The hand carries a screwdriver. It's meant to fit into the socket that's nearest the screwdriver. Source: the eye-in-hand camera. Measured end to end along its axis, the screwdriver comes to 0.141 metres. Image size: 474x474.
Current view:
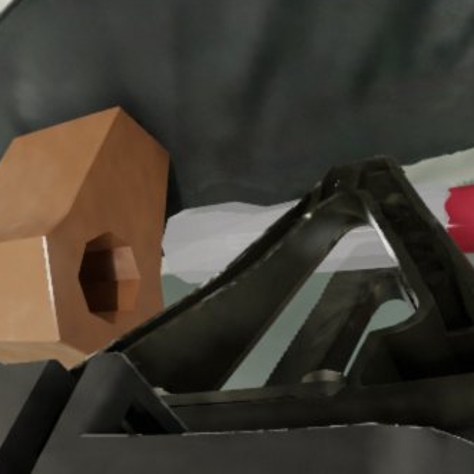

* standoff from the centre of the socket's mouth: 22.7 mm
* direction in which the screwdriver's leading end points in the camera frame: [-0.80, 0.08, 0.59]
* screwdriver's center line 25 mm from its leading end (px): (271, 238)
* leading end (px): (180, 246)
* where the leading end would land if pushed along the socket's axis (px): (106, 255)
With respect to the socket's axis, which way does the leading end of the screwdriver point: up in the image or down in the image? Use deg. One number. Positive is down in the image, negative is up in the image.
-1
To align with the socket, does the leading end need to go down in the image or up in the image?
down
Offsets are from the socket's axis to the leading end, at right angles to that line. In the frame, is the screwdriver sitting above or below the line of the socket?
Above
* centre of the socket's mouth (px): (110, 277)
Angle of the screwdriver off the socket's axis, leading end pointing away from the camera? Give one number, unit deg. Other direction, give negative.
+6
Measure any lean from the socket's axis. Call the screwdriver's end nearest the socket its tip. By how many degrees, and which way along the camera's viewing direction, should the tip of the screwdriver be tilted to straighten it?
6° toward the camera
